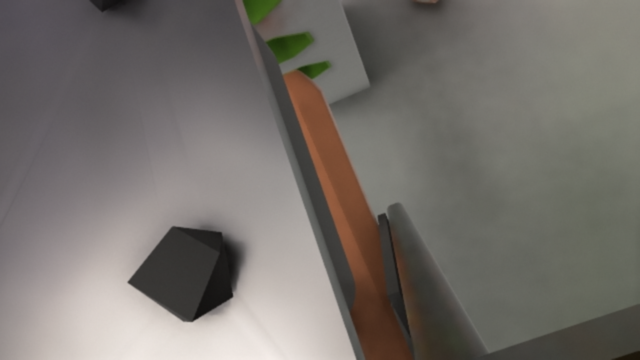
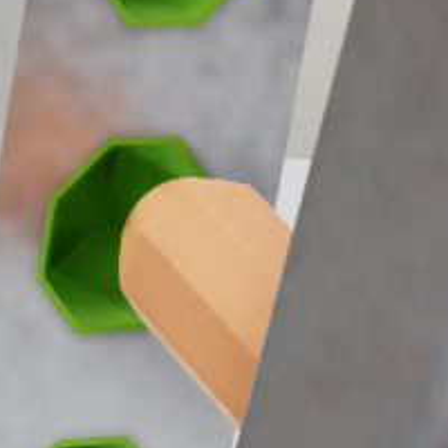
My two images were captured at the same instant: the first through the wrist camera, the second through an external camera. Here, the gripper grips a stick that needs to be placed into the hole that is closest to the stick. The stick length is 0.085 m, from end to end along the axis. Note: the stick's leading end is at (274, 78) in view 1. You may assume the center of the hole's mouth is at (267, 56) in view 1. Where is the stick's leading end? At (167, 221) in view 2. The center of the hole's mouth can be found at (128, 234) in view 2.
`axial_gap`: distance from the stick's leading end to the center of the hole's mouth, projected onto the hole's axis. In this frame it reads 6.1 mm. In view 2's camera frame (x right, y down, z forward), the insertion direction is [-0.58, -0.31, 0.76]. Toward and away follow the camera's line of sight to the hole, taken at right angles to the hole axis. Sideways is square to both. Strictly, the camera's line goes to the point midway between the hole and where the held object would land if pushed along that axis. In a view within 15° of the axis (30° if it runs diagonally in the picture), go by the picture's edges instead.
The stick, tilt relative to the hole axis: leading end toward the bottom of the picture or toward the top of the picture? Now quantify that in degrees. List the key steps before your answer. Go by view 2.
Leading end at (167, 221)
10 mm back along its center line: (215, 275)
If it were straight, that would be at (222, 252)
The difference has a component of 22.5 px toward the bottom of the picture
At about 9.74 px/mm, that's 22.5 / 9.74 = 2.3 mm
Its rear end leans asin(2.3 / 10) = 13° that way, so its leading end points toward the top of the picture
=> up, 13°
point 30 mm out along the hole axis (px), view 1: (316, 180)
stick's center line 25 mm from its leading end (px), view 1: (318, 181)
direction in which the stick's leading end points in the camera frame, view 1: [-0.39, -0.89, -0.23]
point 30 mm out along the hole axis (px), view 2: (295, 332)
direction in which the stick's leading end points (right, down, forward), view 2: [-0.51, -0.54, 0.67]
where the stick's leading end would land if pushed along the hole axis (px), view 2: (134, 202)
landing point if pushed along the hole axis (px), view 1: (263, 52)
